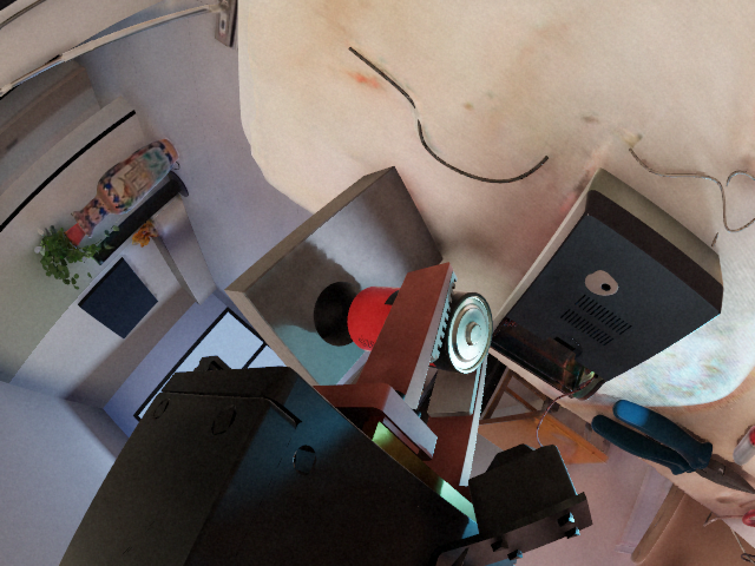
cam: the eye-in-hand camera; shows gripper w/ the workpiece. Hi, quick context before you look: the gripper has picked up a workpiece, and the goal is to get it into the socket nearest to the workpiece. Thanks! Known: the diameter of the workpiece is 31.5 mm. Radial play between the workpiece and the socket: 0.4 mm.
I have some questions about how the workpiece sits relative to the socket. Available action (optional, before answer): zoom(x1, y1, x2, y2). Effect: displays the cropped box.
zoom(280, 160, 580, 460)
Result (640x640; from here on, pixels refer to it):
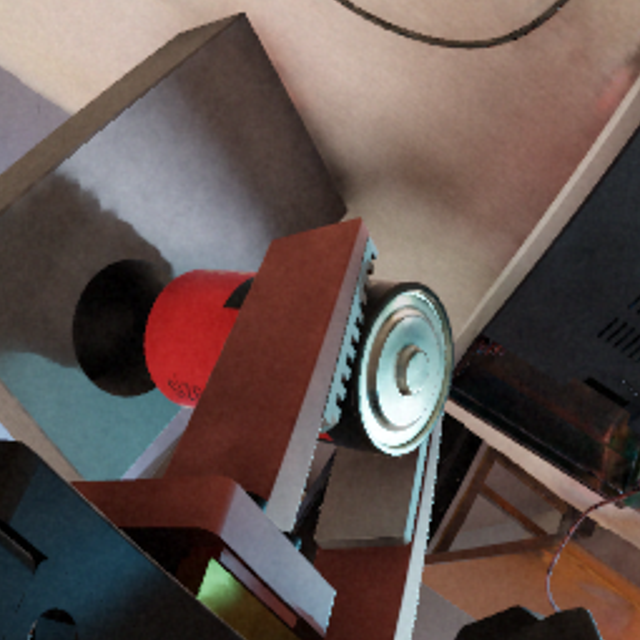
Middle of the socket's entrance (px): [132, 328]
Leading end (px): [198, 338]
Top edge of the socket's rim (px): [142, 259]
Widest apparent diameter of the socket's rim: 139 px
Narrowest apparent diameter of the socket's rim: 113 px
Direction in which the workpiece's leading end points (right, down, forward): [-0.66, -0.03, 0.75]
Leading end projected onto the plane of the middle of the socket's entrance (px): [163, 333]
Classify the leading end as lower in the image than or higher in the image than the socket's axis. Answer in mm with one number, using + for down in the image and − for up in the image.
0
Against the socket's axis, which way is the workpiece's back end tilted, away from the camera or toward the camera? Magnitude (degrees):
Away, 1 degree
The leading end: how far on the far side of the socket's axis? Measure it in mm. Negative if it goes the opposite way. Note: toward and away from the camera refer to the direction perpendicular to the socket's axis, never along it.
9
